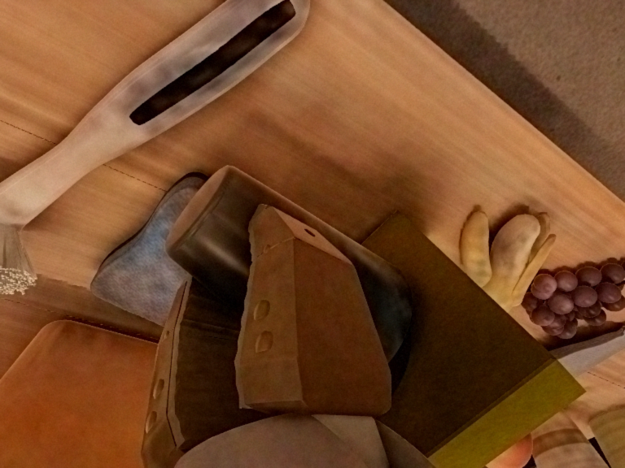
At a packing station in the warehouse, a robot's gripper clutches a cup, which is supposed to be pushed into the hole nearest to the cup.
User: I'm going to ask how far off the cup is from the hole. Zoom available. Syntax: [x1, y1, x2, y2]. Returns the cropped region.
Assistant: [130, 88, 510, 468]
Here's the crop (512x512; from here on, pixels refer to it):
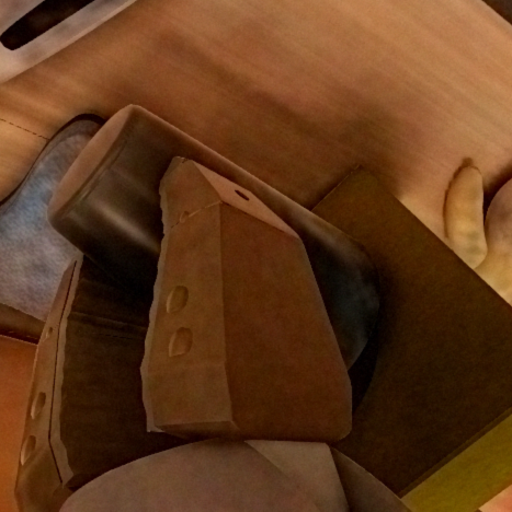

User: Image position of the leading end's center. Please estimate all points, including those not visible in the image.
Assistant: (304, 312)

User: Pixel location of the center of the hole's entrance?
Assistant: (298, 350)

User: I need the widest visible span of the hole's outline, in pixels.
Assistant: 188

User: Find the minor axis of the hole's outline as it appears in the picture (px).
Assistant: 136

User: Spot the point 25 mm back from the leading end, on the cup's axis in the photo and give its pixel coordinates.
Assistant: (262, 284)

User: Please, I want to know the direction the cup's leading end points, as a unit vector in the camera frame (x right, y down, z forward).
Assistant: [0.71, 0.56, 0.43]

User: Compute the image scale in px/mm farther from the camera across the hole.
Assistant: 1.8

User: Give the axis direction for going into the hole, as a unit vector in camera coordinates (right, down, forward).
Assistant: [0.68, 0.54, 0.51]

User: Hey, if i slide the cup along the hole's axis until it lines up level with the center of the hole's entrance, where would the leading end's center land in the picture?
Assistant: (316, 320)

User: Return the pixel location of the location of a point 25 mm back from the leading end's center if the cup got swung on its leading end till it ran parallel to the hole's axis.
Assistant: (265, 286)

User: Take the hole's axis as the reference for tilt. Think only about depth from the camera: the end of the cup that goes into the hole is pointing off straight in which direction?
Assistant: Toward the camera

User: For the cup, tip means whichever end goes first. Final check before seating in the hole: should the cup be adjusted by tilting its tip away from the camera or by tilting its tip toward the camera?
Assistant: It should be adjusted by tilting its tip 5° away from the camera.

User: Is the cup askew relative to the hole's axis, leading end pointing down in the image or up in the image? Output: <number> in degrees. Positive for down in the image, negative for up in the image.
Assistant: 1

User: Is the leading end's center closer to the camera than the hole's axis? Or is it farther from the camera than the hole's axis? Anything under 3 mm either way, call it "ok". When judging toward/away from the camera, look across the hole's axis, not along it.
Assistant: ok
